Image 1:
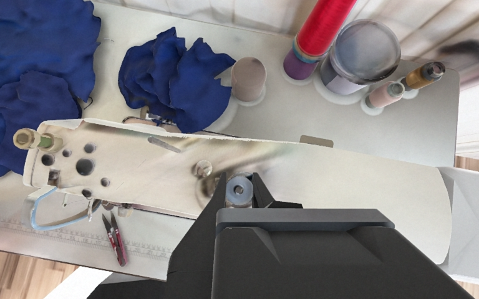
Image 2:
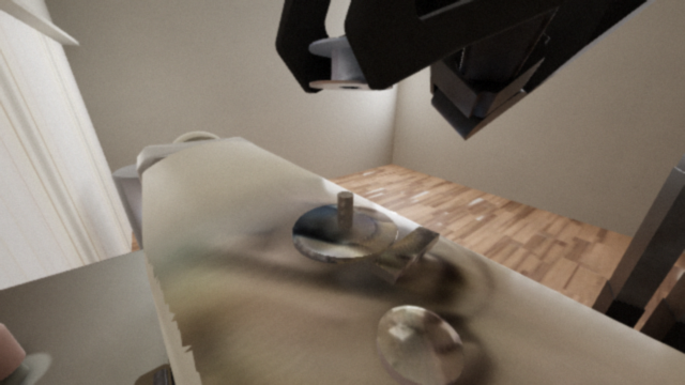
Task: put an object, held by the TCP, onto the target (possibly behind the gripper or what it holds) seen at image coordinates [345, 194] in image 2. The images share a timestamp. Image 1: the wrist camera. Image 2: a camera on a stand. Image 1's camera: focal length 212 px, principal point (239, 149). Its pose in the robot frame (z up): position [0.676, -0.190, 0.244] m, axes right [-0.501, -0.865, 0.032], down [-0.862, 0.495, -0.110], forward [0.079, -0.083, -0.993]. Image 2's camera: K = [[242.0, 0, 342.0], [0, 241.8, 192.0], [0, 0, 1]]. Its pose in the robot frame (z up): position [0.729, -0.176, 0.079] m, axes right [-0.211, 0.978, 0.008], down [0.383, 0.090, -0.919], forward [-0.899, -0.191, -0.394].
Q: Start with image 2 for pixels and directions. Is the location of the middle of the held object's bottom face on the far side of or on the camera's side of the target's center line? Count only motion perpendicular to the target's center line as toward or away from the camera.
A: Camera's side

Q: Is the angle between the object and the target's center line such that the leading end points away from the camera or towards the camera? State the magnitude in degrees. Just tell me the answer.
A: Towards, 4°

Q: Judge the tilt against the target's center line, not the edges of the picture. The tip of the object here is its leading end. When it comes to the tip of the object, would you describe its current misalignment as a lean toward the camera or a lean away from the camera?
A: Toward

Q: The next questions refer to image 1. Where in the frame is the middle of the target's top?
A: (244, 192)

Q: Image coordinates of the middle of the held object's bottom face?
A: (238, 189)

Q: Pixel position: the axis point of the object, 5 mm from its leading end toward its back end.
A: (239, 190)

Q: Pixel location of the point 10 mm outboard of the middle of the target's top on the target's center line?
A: (244, 193)

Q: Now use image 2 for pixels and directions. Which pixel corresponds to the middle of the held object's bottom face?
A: (350, 87)

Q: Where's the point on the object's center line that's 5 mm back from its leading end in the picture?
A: (351, 65)

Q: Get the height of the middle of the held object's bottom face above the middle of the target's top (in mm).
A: 33.2 mm

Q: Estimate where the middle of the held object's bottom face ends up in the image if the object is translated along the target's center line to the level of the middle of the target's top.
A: (348, 204)

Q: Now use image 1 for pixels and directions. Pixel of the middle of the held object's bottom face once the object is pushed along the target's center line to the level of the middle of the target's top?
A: (237, 186)
